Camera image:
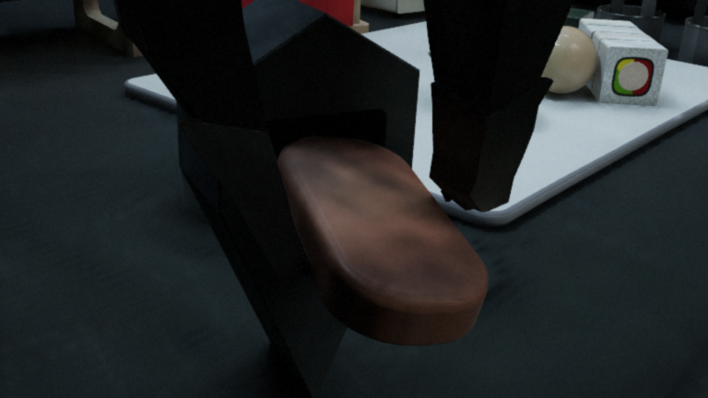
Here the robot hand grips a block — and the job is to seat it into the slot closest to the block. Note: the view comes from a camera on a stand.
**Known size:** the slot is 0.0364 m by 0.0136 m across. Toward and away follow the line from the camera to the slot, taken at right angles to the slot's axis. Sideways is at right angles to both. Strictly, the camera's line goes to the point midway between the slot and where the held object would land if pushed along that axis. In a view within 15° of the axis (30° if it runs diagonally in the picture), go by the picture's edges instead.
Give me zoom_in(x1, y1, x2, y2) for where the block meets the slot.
zoom_in(220, 8, 610, 398)
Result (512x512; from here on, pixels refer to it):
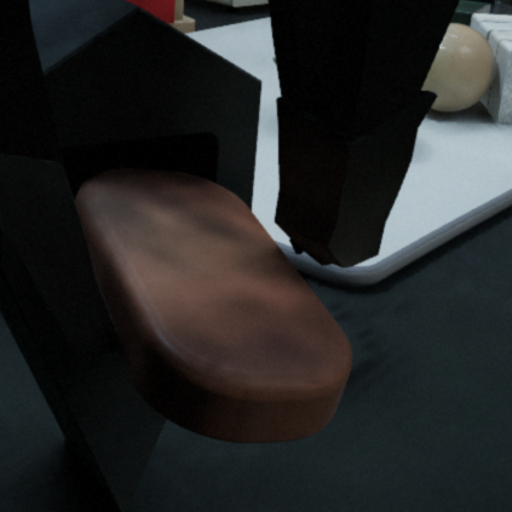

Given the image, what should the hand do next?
Tilt the block's back end 11 deg up in the image, pivoting on its leading end. Turn it 7 deg counterclockwise, as seen from its back end. Move the block 1.8 mm up in the image and 2.0 mm toward the camera. Then push it straight in.

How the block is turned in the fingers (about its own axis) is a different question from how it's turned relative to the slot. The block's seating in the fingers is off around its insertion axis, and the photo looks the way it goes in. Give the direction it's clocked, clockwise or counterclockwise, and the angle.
clockwise, 16°

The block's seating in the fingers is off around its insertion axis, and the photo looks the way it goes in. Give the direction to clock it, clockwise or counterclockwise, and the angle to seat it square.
counterclockwise, 16°
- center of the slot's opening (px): (134, 173)
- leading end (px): (139, 189)
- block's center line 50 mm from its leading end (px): (235, 344)
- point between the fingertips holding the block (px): (206, 313)
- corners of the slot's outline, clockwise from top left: (45, 149), (219, 130), (215, 195), (45, 219)
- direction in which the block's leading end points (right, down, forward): [-0.32, -0.52, 0.79]
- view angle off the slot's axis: 32 deg
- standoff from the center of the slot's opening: 1.6 mm
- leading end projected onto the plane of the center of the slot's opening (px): (136, 186)
